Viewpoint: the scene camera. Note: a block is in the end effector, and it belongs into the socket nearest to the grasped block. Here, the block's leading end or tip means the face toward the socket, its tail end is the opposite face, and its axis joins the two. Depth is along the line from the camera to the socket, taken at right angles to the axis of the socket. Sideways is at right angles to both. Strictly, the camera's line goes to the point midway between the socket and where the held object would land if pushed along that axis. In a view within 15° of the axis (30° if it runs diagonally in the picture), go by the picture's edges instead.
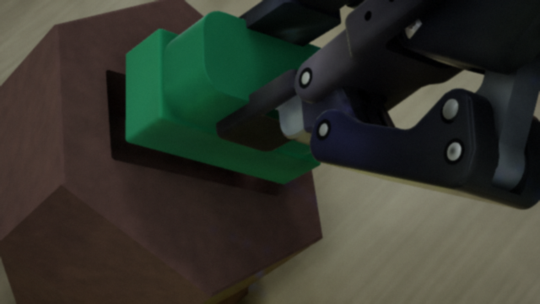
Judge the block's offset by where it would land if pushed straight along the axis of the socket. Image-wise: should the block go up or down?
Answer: Down
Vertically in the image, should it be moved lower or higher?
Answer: Lower
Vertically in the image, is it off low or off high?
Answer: High
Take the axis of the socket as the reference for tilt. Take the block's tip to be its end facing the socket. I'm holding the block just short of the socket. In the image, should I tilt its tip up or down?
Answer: Down
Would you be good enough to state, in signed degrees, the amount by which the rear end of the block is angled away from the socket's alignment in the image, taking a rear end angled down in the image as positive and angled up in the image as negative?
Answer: +5°
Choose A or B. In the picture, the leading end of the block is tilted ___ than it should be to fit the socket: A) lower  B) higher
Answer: B
